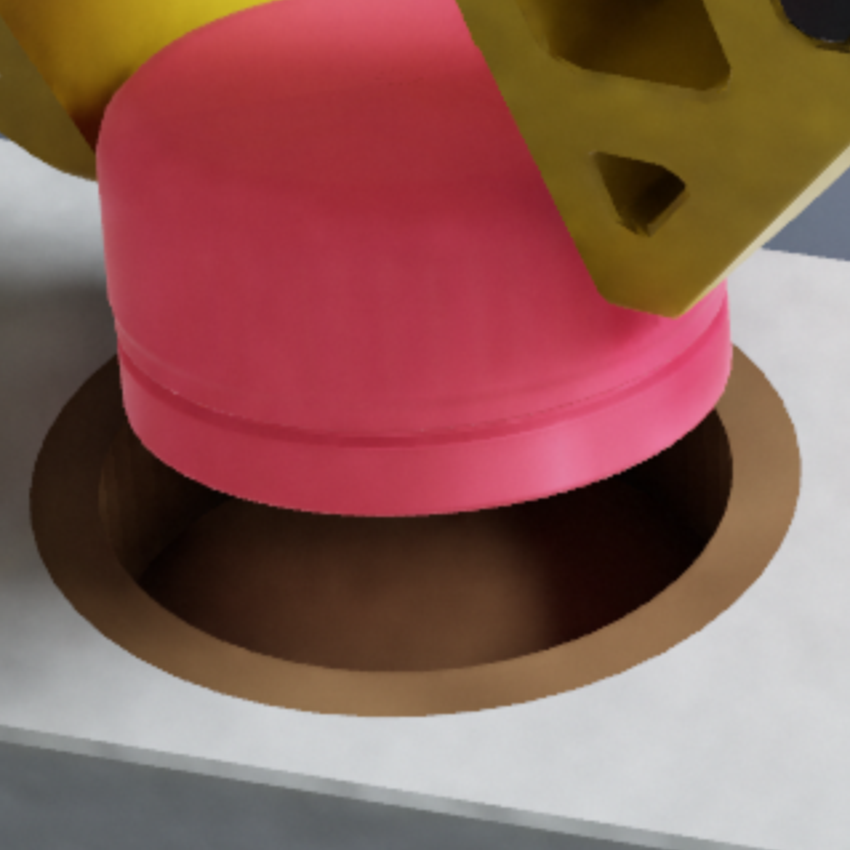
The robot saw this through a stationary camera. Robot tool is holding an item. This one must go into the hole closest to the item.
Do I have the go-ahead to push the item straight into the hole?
Not yet. Tilt the item's top 10° closer to the camera, pivoting on its bottom. Shift the item 1.0 mm left and 4.3 mm closer to the camera. Then guide it straight in.
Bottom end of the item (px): [429, 381]
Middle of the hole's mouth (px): [417, 475]
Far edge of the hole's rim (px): [405, 294]
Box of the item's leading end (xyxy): [124, 254, 732, 519]
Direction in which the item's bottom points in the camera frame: [0.03, 0.88, 0.48]
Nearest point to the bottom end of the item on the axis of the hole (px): [413, 431]
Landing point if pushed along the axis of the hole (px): [432, 425]
